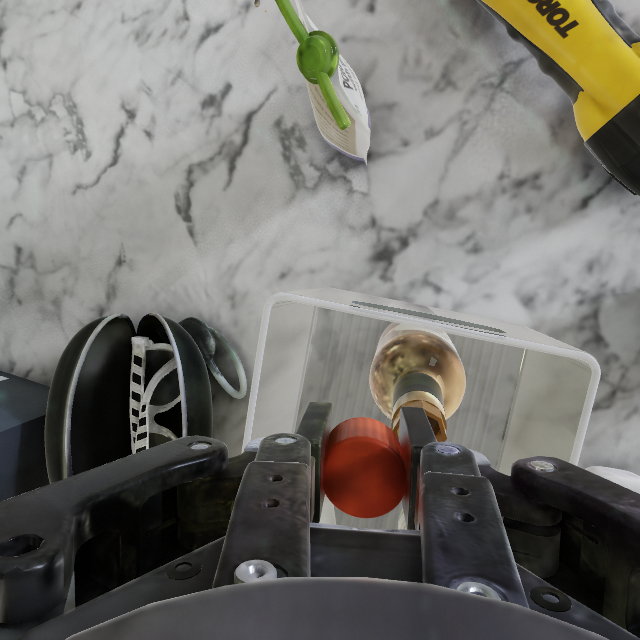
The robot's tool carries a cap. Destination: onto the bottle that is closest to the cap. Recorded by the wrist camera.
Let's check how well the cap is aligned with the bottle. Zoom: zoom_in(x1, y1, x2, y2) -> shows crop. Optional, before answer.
zoom_in(260, 310, 490, 540)
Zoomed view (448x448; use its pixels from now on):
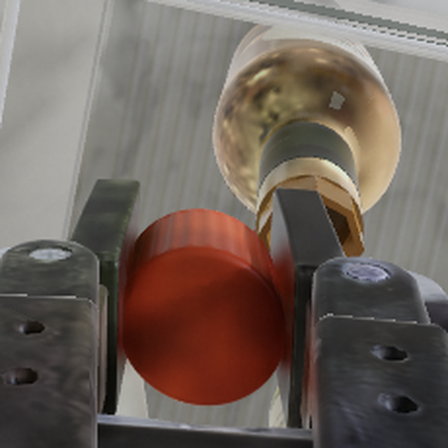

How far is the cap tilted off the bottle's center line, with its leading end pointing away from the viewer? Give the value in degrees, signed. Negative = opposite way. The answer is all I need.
-1.4

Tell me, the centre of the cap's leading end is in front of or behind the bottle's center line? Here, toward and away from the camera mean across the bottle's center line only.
in front

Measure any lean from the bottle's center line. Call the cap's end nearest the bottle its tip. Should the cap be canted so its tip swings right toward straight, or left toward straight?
Right
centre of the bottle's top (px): (310, 242)
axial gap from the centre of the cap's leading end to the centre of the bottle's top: 32 mm
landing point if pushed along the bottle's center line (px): (216, 217)
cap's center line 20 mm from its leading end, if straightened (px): (187, 332)
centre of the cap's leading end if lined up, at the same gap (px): (313, 311)
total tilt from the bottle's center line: 6.2 degrees
